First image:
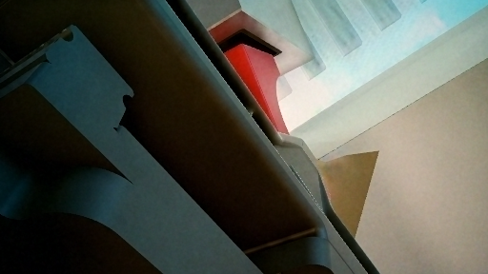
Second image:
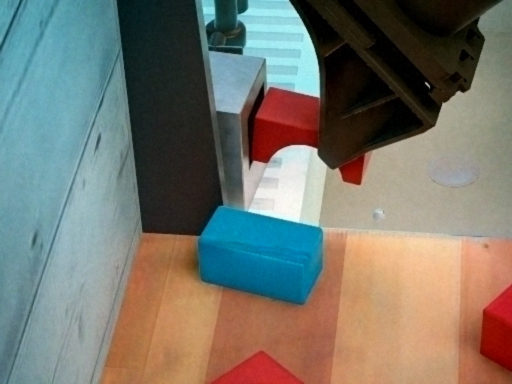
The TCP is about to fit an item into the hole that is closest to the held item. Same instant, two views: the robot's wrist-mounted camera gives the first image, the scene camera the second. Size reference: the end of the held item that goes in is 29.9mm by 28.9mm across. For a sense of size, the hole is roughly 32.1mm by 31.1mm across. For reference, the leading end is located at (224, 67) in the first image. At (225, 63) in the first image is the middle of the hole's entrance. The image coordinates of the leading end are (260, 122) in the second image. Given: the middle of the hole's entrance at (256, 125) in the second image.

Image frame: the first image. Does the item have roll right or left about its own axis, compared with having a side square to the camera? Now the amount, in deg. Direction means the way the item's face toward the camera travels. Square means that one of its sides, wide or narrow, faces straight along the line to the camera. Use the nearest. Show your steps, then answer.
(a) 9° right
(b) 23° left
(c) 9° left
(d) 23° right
Across its leading end, its midline runs from (192, 84) to (258, 48)
Square to the camera, that would run from (187, 81) to (261, 52)
So it's rolled about 23° left
Answer: b
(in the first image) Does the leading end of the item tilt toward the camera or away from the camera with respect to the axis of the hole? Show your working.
If it were straight, the item would be seen about 67° from end-on
It's seen about 73° from end-on
Its back end leans 73 - 67 = 6° away from the camera, so its leading end points toward the camera
Answer: Toward
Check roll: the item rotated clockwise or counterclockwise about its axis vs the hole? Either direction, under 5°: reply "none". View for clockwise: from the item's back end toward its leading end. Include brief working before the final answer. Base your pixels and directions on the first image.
Across its leading end, its midline runs from (192, 84) to (258, 48)
Matched to the hole, that would run from (193, 84) to (258, 48)
So it's rolled about 1° clockwise
Answer: none
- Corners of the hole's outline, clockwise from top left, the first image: (168, 74), (240, 31), (277, 53), (212, 88)
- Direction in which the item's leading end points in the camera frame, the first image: [-0.36, -0.92, 0.14]
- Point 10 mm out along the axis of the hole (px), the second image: (274, 128)
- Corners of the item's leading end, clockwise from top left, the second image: (269, 85), (265, 128), (250, 160), (254, 117)
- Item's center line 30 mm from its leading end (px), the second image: (314, 135)
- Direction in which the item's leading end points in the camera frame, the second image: [-0.96, -0.22, 0.16]
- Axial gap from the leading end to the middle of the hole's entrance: 2.0 mm
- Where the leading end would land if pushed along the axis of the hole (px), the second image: (256, 122)
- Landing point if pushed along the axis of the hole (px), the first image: (222, 62)
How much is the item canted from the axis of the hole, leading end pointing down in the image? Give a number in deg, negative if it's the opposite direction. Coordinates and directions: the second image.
-5
